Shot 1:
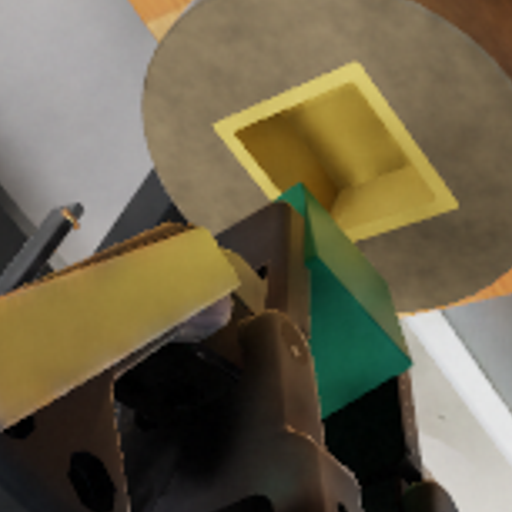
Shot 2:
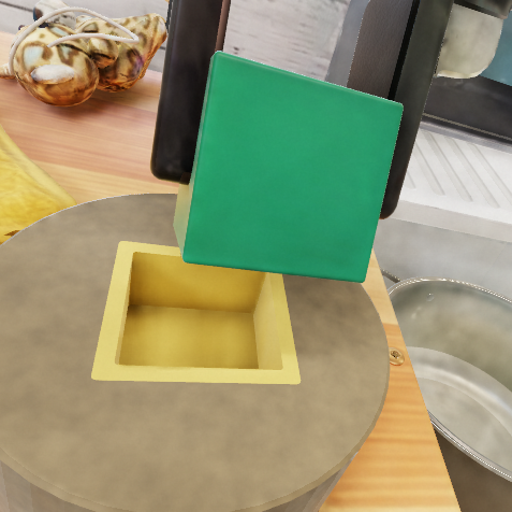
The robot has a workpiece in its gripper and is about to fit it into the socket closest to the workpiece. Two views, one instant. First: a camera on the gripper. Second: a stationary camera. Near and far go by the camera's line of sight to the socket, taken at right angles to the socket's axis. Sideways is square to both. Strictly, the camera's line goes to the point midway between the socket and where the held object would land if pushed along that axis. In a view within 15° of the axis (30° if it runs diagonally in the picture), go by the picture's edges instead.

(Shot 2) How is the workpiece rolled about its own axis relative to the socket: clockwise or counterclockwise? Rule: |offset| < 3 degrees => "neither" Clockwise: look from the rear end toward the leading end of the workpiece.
neither
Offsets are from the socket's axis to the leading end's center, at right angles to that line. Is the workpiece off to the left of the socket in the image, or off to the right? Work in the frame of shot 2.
It's off to the right.
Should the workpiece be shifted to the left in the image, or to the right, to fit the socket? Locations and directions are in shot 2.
It should be shifted to the left.
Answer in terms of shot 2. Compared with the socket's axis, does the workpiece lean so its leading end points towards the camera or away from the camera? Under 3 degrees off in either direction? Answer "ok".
towards
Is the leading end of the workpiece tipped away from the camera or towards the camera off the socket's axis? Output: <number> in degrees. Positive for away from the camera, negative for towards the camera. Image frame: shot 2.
-28
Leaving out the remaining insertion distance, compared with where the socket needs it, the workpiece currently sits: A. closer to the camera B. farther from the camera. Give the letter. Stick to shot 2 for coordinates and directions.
A
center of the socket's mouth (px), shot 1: (333, 165)
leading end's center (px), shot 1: (284, 273)
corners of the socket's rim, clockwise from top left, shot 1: (232, 131), (352, 80), (438, 199), (317, 240)
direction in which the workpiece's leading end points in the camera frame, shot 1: [-0.14, -0.30, 0.94]
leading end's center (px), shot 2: (260, 253)
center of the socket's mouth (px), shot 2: (203, 307)
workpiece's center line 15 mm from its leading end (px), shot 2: (275, 170)
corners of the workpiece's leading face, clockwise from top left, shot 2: (172, 227), (310, 247), (365, 284), (181, 263)
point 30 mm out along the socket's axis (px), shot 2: (230, 192)
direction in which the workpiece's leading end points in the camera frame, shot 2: [-0.20, 0.97, 0.16]
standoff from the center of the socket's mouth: 23.3 mm
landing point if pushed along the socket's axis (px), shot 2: (235, 337)
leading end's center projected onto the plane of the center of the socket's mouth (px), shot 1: (320, 199)
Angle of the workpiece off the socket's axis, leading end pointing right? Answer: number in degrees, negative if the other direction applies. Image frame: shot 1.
-16
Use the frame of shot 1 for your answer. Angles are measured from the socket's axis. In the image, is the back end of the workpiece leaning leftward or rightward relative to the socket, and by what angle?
Rightward, 16°
